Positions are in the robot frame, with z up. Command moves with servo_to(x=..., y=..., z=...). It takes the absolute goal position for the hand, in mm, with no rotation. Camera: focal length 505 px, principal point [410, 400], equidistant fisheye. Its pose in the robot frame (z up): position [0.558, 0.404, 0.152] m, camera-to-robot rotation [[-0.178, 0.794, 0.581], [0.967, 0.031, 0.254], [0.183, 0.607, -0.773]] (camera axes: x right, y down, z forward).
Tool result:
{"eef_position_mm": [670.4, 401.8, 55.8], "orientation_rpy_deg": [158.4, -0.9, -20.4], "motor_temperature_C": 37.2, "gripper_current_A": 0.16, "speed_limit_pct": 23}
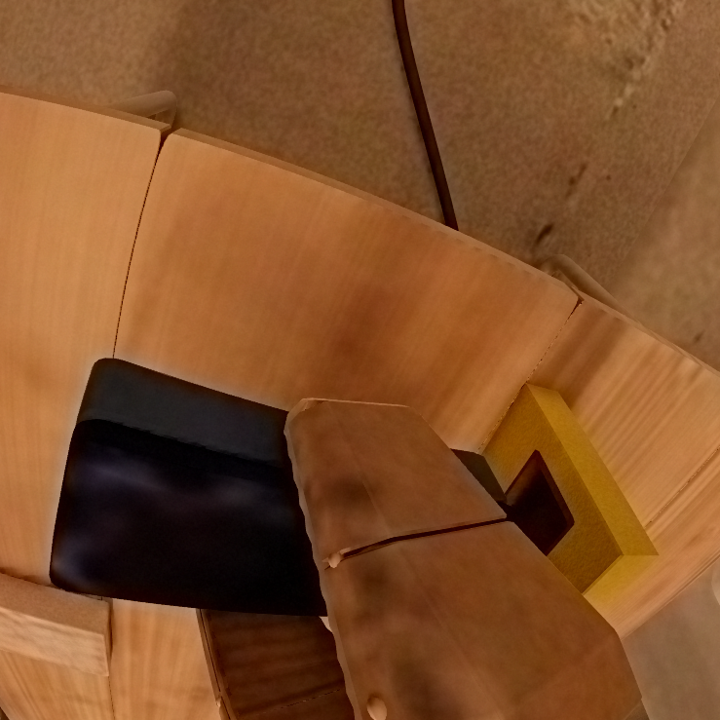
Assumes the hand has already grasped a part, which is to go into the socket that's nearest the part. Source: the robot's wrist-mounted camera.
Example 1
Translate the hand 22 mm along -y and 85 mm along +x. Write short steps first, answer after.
Now at [670.4, 401.8, 55.8]
Move by [85.0, -22.0, 0.0]
x: 670.4 + 85.0 = 755.4
y: 401.8 - 22.0 = 379.8
z: 55.8 + 0.0 = 55.8
Answer: servo_to(x=755.4, y=379.8, z=55.8)

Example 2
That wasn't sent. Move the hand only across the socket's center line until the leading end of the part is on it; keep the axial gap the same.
servo_to(x=676.7, y=400.5, z=49.6)
